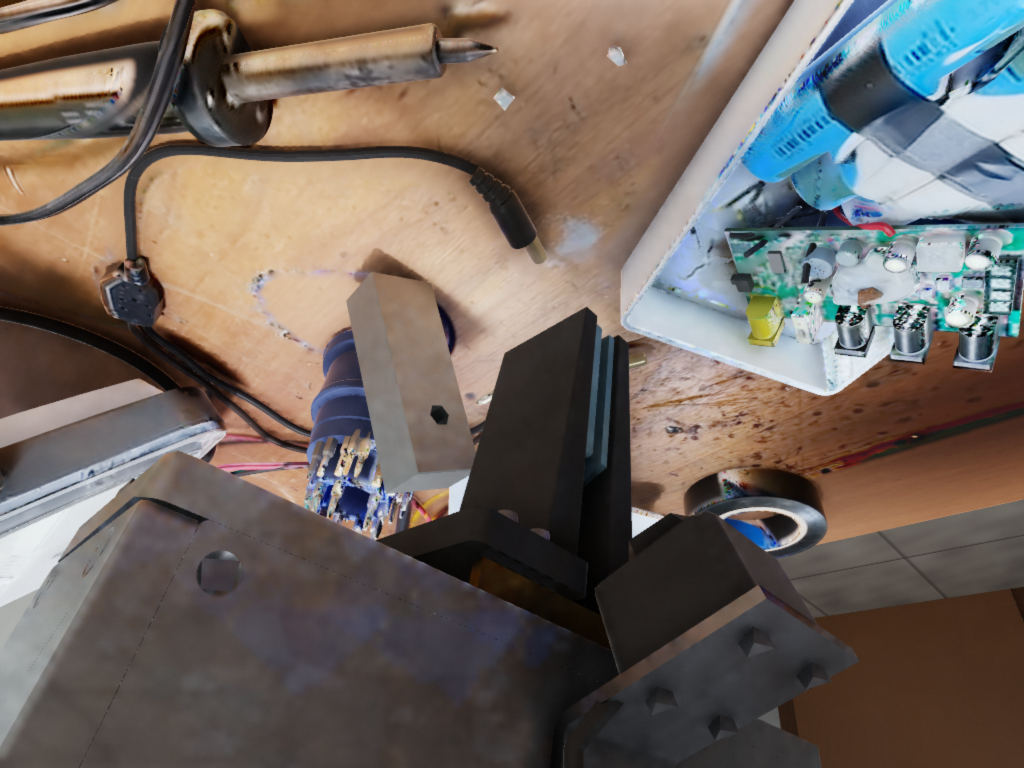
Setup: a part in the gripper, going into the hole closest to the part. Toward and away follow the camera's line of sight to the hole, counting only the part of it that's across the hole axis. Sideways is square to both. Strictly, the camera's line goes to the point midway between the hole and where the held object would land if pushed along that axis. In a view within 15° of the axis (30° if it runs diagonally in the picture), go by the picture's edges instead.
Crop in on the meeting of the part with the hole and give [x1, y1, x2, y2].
[400, 370, 500, 470]
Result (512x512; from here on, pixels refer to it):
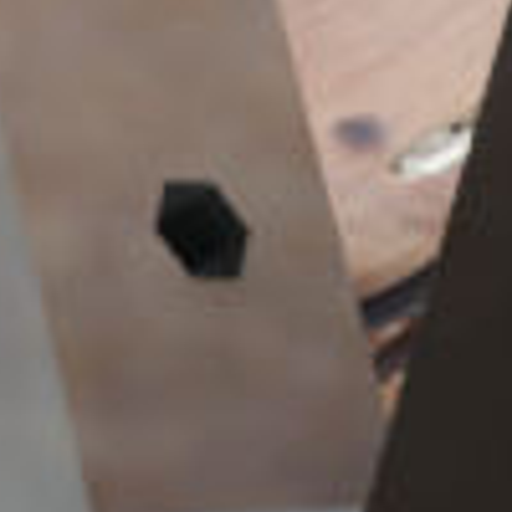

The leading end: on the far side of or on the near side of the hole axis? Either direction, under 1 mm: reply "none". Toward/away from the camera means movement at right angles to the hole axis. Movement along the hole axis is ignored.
Near side

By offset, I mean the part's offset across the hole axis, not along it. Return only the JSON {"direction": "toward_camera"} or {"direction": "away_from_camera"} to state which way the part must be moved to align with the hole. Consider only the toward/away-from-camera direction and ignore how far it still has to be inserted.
{"direction": "away_from_camera"}

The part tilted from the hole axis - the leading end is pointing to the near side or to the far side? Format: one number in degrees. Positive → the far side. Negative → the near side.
0

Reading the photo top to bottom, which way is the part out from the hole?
Toward the bottom

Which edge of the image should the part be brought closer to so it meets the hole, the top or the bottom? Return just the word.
top
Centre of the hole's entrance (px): [202, 230]
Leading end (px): [394, 171]
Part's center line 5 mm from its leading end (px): [449, 143]
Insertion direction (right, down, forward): [-0.63, 0.43, 0.65]
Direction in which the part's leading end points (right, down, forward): [-0.68, 0.35, 0.64]
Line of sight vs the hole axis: 42°
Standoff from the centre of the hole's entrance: 21.4 mm
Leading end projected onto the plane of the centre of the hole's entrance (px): [196, 308]
